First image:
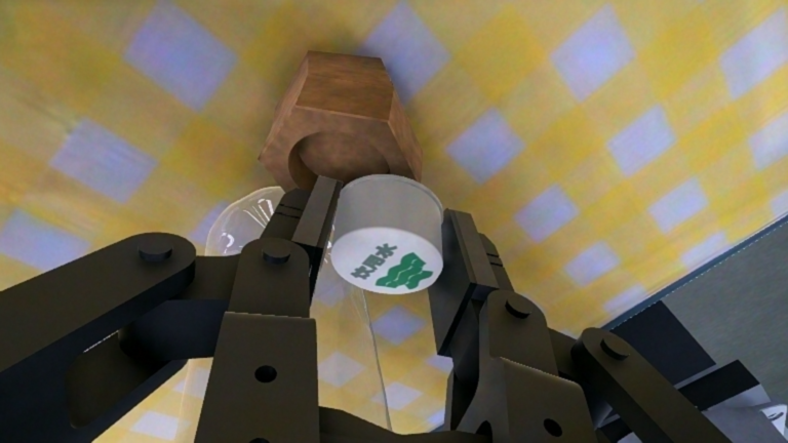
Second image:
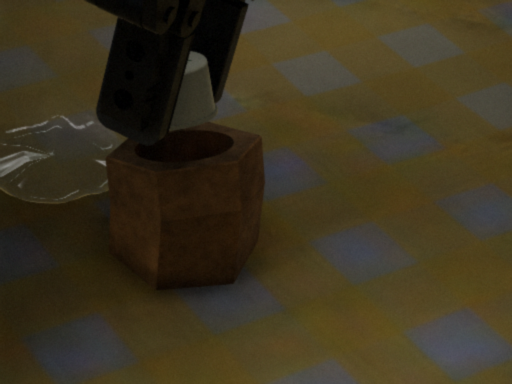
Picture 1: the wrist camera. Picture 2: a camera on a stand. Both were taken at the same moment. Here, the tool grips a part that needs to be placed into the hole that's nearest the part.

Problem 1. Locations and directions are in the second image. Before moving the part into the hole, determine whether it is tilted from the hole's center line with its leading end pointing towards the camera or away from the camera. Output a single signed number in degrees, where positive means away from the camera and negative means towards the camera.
0
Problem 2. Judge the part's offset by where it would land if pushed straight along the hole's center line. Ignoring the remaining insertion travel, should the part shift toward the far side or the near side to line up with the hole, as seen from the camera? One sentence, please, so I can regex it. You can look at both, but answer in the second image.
It should shift toward the far side.
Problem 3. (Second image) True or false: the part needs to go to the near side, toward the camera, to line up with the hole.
False
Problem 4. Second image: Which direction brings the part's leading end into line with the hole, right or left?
Right
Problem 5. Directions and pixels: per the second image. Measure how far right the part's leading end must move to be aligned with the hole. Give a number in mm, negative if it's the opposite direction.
4.2
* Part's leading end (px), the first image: x=388, y=213
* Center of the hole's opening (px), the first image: x=339, y=173
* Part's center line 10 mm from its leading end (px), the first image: x=385, y=240
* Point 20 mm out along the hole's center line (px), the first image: x=327, y=221
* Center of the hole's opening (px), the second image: x=184, y=145
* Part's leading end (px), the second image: x=168, y=116
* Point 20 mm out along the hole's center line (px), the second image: x=178, y=86
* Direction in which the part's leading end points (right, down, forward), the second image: [0.09, 0.94, 0.33]
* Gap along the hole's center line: 15.4 mm
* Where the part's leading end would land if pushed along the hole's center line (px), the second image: x=172, y=163
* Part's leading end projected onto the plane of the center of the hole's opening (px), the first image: x=393, y=176
